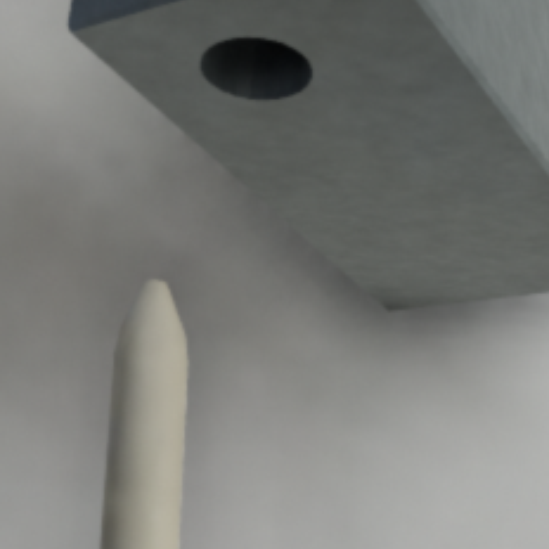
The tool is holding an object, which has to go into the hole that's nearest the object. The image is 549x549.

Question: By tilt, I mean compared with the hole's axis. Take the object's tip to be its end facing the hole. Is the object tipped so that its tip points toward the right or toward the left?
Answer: Its tip points toward the left.
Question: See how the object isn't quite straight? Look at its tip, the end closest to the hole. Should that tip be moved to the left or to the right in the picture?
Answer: Right
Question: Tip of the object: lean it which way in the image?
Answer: Right
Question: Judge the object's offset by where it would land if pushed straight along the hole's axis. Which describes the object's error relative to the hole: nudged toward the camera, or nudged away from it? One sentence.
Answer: It's nudged away from the camera.
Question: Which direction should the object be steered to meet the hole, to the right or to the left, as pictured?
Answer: It should be steered to the right.
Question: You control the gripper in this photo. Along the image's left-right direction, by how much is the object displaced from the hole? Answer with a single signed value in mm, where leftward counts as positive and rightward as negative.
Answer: +5.3 mm
